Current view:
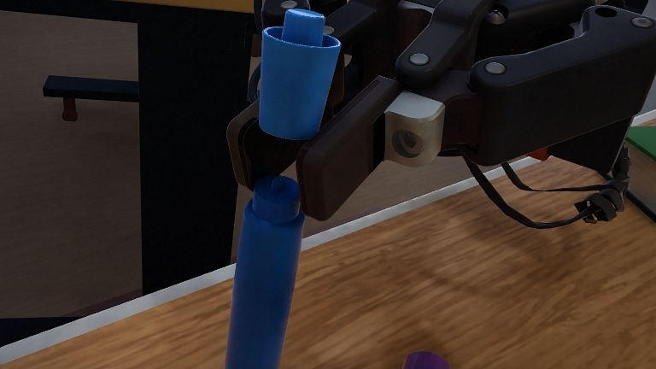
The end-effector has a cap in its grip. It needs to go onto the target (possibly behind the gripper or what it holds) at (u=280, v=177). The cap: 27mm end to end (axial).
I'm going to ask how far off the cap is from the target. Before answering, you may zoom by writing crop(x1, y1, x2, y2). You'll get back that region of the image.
crop(200, 0, 410, 210)
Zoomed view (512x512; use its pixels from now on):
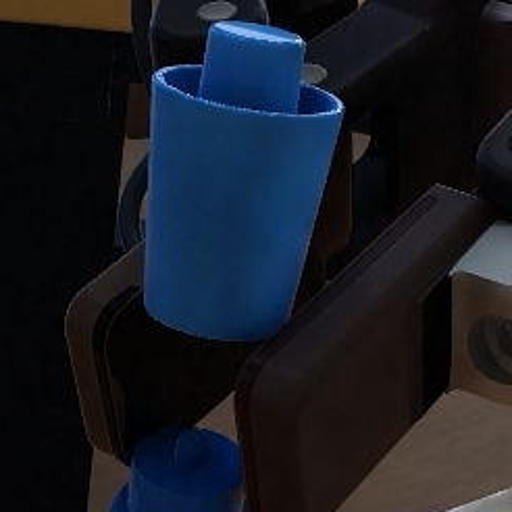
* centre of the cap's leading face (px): (215, 313)
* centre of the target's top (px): (195, 433)
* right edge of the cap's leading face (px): (288, 324)
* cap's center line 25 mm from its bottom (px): (254, 57)
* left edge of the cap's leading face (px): (142, 301)
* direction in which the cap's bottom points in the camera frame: [-0.17, 0.89, 0.43]
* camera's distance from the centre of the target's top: 14.7 cm
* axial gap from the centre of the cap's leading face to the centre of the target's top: 14.3 mm
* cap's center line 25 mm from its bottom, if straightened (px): (252, 69)
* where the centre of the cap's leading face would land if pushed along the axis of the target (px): (198, 432)

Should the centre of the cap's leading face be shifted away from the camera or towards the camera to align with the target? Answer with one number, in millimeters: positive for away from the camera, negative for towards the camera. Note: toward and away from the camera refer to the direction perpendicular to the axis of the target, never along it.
-0.3

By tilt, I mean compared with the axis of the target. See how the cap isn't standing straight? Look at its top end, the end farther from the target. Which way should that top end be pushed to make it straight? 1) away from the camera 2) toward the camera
2

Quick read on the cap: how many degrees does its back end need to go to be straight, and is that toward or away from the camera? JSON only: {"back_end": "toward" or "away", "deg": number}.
{"back_end": "toward", "deg": 8.9}

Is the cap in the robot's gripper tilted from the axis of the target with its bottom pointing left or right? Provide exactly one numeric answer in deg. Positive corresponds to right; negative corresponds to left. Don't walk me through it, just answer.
-0.1
